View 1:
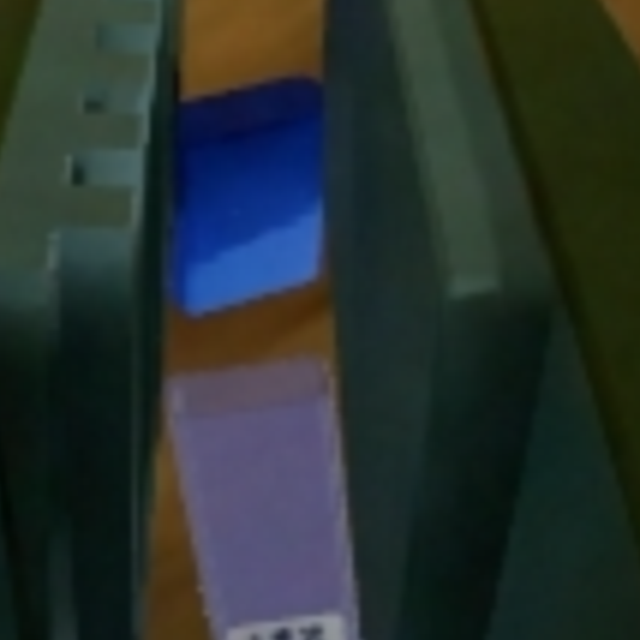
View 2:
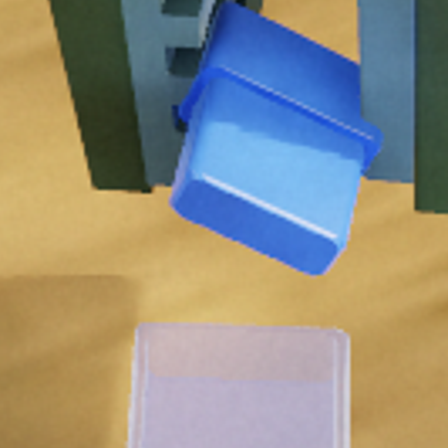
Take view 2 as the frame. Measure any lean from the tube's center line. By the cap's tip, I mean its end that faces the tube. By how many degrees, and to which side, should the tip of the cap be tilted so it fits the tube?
8° to the right

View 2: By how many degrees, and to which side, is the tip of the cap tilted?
8° to the left

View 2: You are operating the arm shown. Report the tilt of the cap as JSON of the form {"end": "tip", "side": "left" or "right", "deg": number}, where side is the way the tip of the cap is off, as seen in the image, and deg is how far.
{"end": "tip", "side": "left", "deg": 8}
